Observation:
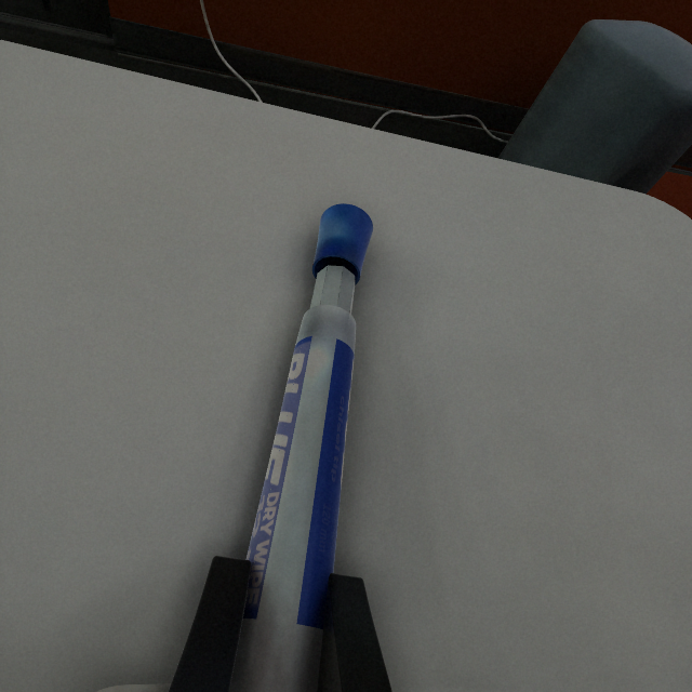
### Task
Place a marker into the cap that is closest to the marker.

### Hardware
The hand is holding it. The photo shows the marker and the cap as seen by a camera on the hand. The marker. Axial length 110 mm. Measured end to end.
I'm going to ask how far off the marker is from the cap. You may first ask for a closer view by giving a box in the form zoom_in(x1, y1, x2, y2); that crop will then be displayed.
zoom_in(250, 240, 400, 390)
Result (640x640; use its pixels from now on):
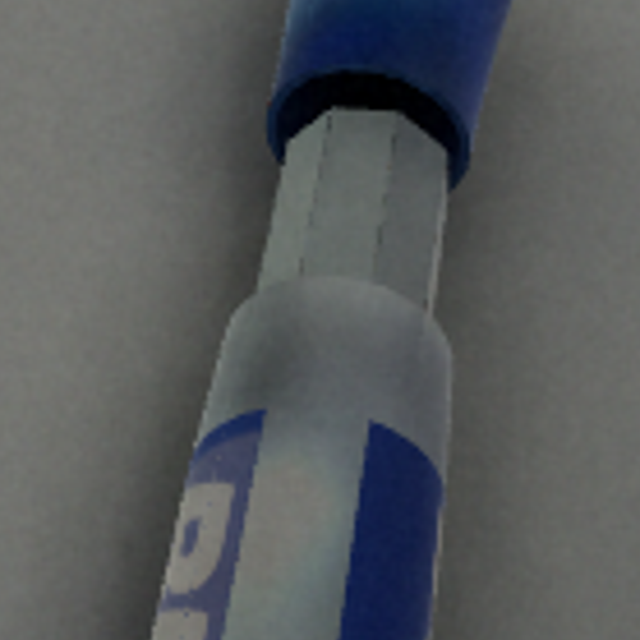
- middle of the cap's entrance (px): [367, 141]
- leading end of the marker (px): [368, 170]
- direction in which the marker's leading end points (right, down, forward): [0.10, -0.78, 0.62]
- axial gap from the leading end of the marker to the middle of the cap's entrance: 1 mm
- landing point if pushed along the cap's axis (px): [370, 160]
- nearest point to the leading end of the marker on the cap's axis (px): [365, 151]

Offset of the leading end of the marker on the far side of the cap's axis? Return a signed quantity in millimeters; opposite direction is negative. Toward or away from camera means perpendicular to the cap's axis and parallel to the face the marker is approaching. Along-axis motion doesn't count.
2

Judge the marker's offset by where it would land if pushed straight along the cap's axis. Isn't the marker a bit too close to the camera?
No

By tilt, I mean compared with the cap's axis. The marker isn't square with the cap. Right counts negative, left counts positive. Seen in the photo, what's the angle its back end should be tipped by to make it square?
2.1°

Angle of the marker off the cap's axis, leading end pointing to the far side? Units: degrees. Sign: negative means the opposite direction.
4.0
